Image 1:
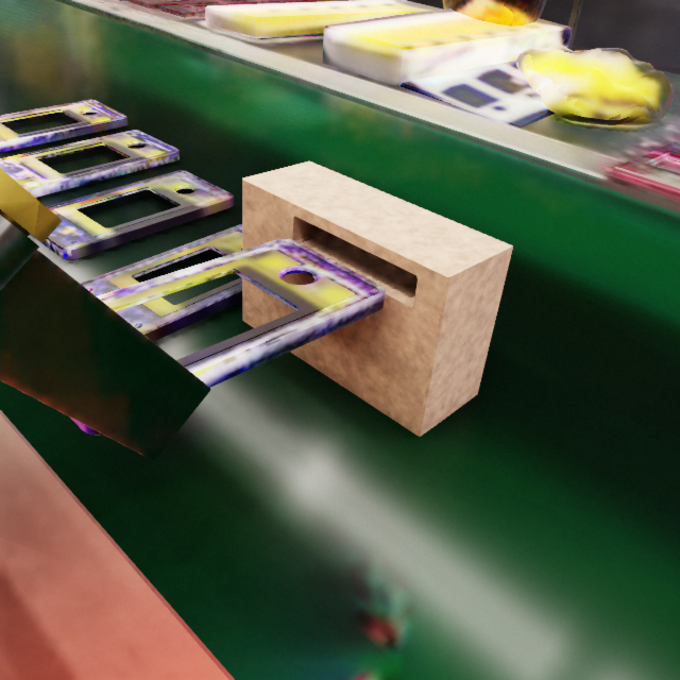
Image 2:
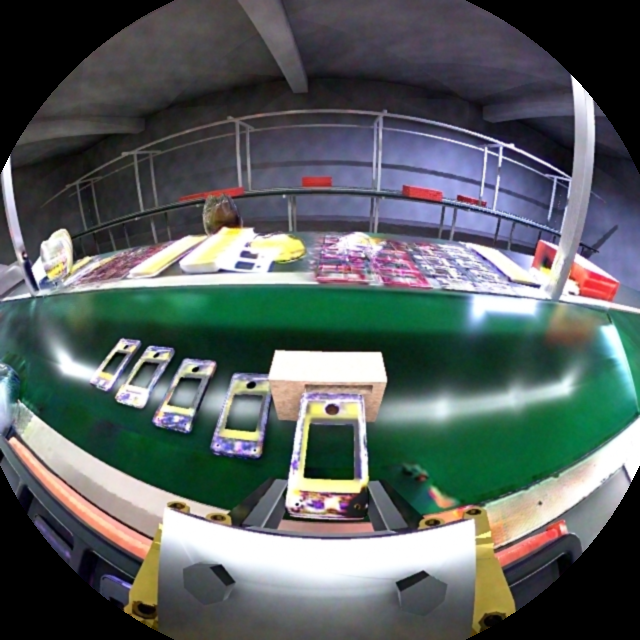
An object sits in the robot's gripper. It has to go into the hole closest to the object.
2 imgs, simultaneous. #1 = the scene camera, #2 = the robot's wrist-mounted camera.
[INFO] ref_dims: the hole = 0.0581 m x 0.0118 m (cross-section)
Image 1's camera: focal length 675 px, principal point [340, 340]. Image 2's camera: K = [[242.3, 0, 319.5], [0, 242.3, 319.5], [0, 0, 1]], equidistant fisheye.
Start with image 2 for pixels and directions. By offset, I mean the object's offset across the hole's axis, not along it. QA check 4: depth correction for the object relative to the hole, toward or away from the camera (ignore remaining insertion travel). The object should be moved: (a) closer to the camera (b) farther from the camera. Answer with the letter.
a
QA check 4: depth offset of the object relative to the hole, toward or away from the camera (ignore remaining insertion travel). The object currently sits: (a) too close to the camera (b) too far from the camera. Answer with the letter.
b
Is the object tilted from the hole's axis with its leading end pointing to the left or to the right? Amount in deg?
right, 2°
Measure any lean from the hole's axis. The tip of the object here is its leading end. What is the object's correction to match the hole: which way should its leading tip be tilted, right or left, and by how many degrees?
Left, 2 degrees
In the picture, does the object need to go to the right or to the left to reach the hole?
It needs to go to the right.
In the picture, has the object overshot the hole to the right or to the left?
It has overshot to the left.
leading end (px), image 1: [335, 269]
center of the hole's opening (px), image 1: [350, 259]
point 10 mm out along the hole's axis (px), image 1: [329, 267]
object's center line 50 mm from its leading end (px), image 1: [217, 313]
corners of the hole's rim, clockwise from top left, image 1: [293, 215], [418, 276], [413, 308], [292, 244]
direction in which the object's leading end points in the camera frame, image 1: [0.72, -0.33, 0.61]
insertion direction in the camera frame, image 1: [0.70, -0.35, 0.63]
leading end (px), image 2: [332, 394]
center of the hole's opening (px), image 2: [338, 389]
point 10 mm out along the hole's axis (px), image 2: [338, 398]
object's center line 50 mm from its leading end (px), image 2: [330, 446]
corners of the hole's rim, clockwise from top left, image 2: [304, 384], [373, 385], [371, 393], [304, 392]
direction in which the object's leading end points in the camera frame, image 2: [0.07, -0.56, 0.83]
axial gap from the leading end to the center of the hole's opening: 1.6 mm
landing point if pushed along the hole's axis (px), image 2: [332, 393]
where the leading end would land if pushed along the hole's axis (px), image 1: [338, 267]
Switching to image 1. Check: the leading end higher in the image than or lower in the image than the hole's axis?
lower
